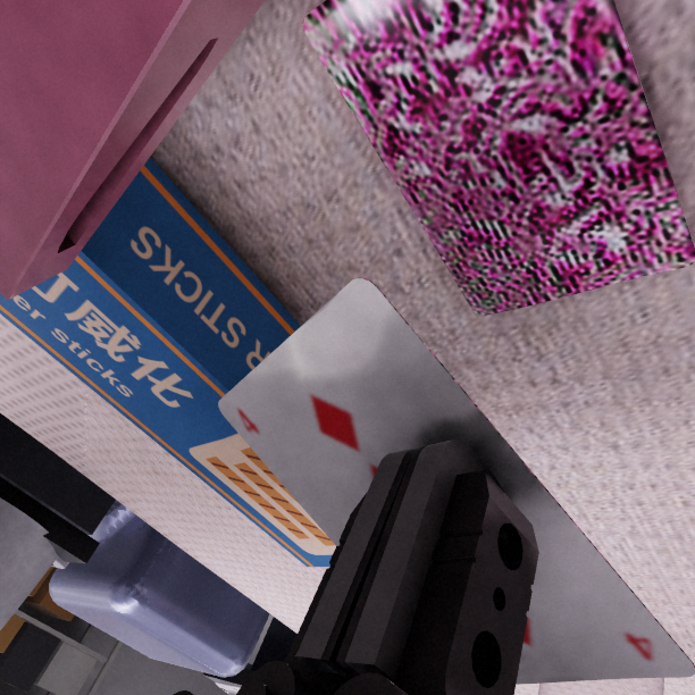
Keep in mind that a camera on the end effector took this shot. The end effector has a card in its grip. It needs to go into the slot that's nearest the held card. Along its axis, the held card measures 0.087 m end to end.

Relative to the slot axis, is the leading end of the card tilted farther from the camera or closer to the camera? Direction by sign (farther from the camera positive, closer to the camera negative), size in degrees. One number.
+7
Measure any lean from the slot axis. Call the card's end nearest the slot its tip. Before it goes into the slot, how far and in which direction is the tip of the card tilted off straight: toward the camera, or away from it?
7° away from the camera
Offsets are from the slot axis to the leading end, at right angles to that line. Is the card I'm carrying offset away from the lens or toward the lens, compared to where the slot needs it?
It's offset away from the lens.
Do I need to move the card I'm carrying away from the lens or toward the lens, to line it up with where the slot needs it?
I need to move it toward the lens.
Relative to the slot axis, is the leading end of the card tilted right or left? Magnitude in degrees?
Left, 5°
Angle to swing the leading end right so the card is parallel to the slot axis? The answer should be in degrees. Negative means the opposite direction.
+5
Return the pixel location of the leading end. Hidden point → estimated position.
(273, 350)
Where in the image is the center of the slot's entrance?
(118, 170)
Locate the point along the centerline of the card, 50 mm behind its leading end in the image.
(445, 547)
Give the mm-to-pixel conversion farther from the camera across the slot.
1.8
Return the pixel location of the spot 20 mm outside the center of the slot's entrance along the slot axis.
(196, 277)
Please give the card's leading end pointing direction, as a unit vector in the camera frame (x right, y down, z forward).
[-0.65, -0.75, -0.11]
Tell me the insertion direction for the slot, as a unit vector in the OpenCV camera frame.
[-0.56, -0.79, -0.23]
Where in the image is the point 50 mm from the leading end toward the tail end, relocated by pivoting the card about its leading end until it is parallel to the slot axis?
(419, 550)
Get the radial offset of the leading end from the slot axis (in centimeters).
0.75 cm
